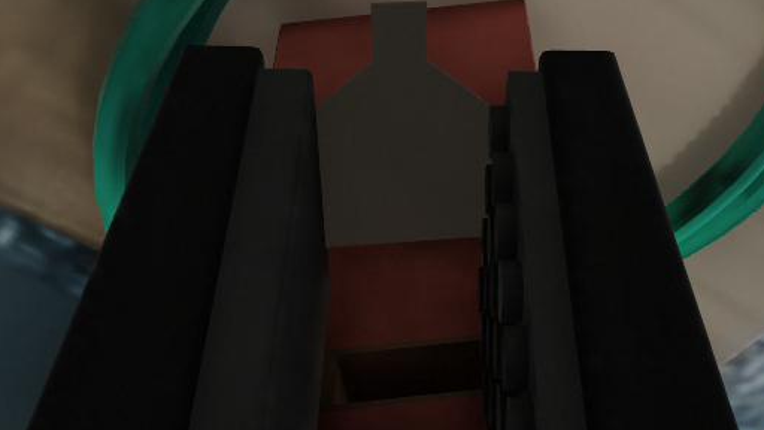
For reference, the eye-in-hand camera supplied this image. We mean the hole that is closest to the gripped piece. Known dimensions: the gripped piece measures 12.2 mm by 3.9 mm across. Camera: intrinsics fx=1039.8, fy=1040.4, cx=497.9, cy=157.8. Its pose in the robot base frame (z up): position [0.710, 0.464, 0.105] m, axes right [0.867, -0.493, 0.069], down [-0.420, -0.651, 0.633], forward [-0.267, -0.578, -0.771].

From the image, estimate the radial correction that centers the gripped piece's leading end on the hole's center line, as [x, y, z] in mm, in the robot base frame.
[-0.2, 0.1, 0.1]
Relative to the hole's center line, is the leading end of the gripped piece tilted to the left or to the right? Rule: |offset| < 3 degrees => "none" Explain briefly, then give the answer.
Leading end at [403, 259]
10 mm back along its center line: [402, 144]
If it were straight, that would be at [380, 143]
The difference has a component of 21.7 px to the right
At about 16.42 px/mm, that's 21.7 / 16.42 = 1.3 mm
Its rear end leans asin(1.3 / 10) = 7° that way, so its leading end points to the left
Final answer: left
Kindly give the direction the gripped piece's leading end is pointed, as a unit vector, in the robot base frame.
[-0.54, -0.84, -0.02]
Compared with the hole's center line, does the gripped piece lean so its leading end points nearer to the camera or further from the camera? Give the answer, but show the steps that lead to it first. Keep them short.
Leading end at [403, 259]
10 mm back along its center line: [402, 144]
If it were straight, that would be at [380, 143]
The difference has a component of 3.4 px nearer to the camera
At about 10.05 px/mm, that's 3.4 / 10.05 = 0.3 mm
Its rear end leans asin(0.3 / 10) = 2° that way, so its leading end points further from the camera
Final answer: further
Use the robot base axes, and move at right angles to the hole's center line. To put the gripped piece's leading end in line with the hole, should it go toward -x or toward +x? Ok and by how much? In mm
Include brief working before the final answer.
Move to the right ≈ -0.3 mm, along [0.90, -0.42, -0.14]
Move further from the camera ≈ 0.0 mm, along [-0.13, 0.06, -0.99]
x: -0.3 × 0.9 + 0.0 × -0.13 = -0.3 mm
Final answer: -x, 0.3 mm
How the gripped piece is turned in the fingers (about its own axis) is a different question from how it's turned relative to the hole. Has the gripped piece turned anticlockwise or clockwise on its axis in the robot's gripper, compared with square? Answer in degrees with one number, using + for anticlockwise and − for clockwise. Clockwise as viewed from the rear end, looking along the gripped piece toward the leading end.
6
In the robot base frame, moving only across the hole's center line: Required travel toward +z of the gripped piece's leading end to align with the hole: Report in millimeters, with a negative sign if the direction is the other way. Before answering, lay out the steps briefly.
Move to the right ≈ -0.3 mm, along [0.90, -0.42, -0.14]
Move further from the camera ≈ 0.0 mm, along [-0.13, 0.06, -0.99]
z: -0.3 × -0.14 + 0.0 × -0.99 = 0.0 mm
Final answer: 0.0
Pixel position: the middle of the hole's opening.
[421, 370]
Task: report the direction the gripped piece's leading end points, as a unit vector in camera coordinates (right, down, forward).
[-0.05, 0.76, 0.64]
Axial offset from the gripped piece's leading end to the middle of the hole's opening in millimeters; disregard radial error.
11.6 mm
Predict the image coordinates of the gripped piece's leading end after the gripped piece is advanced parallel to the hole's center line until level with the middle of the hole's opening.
[425, 369]
